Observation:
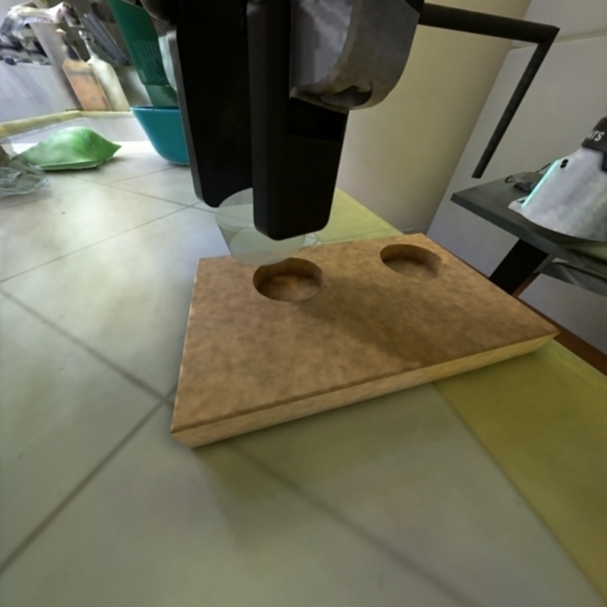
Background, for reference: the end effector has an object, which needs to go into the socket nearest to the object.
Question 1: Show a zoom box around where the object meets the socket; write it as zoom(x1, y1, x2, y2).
zoom(180, 140, 390, 350)
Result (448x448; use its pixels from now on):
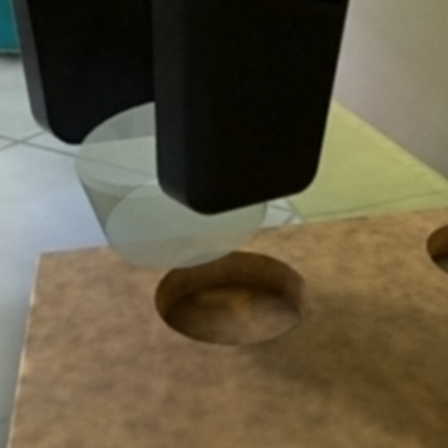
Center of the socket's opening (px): (232, 292)
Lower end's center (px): (186, 213)
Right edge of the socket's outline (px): (308, 288)
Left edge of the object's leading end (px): (105, 226)
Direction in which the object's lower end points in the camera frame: [0.10, 0.62, 0.78]
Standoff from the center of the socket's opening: 1.32 cm
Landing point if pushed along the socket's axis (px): (192, 279)
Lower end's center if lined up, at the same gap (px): (230, 226)
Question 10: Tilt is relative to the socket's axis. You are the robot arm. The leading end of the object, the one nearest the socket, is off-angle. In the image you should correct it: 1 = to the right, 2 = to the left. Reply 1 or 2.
2
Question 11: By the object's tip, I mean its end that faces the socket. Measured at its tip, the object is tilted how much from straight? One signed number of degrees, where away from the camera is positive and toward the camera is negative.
+6°
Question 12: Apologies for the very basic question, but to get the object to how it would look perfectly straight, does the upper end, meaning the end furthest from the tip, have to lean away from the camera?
Yes
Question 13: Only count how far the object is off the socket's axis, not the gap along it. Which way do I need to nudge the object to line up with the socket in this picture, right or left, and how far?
Right, 7.1 mm
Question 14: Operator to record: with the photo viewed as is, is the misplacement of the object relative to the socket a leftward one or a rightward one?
Leftward
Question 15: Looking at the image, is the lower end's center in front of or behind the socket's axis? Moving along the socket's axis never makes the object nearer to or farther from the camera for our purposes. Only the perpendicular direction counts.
Behind
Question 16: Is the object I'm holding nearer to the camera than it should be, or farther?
It's farther than it should be.
